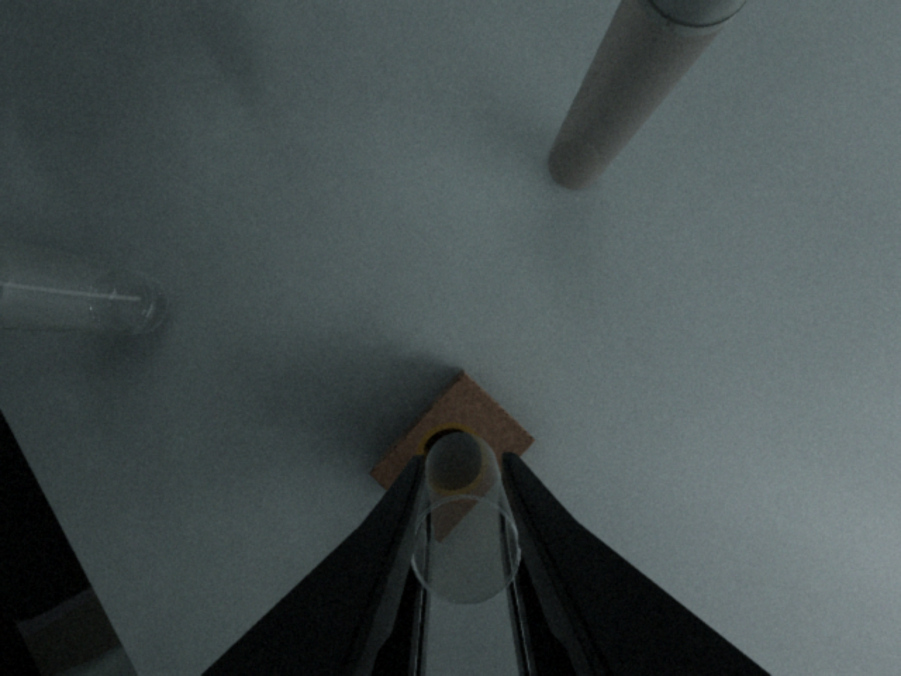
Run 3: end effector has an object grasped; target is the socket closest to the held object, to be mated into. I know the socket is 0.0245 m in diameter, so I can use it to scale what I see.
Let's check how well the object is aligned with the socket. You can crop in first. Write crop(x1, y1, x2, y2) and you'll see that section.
crop(330, 380, 550, 600)
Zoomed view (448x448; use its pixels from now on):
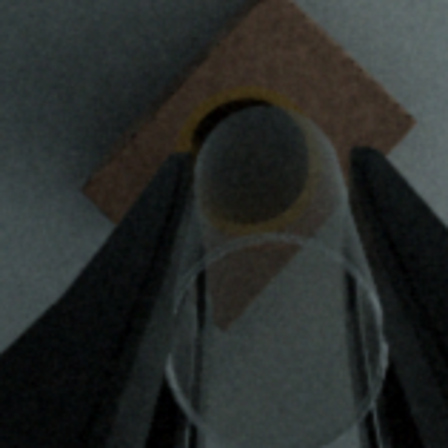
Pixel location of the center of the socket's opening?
(247, 161)
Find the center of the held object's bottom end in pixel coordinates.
(267, 178)
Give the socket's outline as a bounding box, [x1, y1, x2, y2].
[186, 98, 309, 224]
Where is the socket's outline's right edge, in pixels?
(309, 160)
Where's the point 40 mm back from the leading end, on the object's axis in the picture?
(274, 345)
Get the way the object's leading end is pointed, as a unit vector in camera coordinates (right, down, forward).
[0.02, -0.02, 1.00]
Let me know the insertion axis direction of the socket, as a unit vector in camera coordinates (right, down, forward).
[0.01, 0.04, 1.00]
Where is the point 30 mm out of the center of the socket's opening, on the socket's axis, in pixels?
(246, 227)
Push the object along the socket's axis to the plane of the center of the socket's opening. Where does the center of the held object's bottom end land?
(264, 136)
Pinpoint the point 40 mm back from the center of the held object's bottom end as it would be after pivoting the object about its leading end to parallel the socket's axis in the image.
(276, 320)
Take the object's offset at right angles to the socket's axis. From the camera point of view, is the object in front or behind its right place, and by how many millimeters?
In front, 4.8 mm
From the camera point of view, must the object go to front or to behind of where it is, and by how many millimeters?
To behind, 4.8 mm
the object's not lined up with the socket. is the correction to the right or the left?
to the left
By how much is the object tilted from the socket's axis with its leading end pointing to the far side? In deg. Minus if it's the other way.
-3.5
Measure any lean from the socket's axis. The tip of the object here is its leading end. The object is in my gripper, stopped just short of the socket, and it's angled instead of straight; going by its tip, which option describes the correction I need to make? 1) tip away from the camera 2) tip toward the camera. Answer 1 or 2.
1
